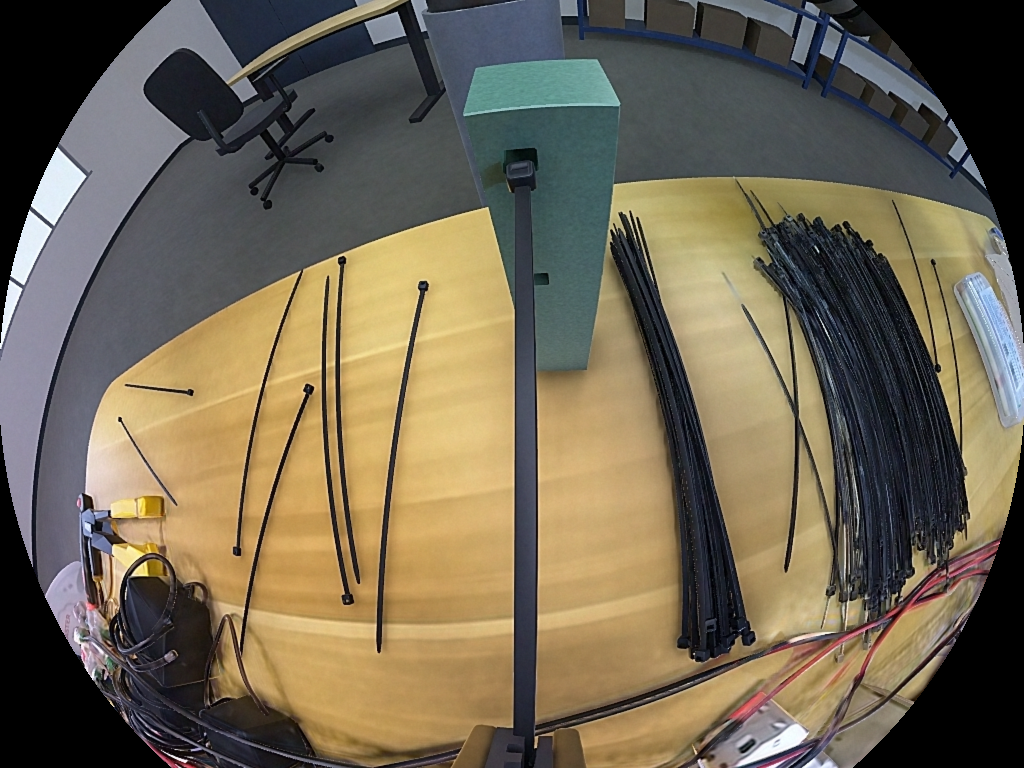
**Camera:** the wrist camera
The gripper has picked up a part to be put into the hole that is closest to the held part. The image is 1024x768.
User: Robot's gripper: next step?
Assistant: Twist the part 5° clockwise, as seen from its back end. Then guide it straight in.
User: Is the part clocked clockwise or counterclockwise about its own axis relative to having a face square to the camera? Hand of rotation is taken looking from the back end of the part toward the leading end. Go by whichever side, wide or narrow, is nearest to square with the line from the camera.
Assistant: Counterclockwise
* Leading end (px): [521, 168]
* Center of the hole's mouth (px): [519, 161]
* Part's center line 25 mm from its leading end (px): [523, 270]
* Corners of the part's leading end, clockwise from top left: [505, 162], [532, 158], [536, 173], [510, 177]
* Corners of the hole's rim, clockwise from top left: [498, 150], [536, 147], [539, 171], [503, 174]
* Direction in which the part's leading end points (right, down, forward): [0.00, -0.95, 0.31]
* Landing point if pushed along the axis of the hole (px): [521, 161]
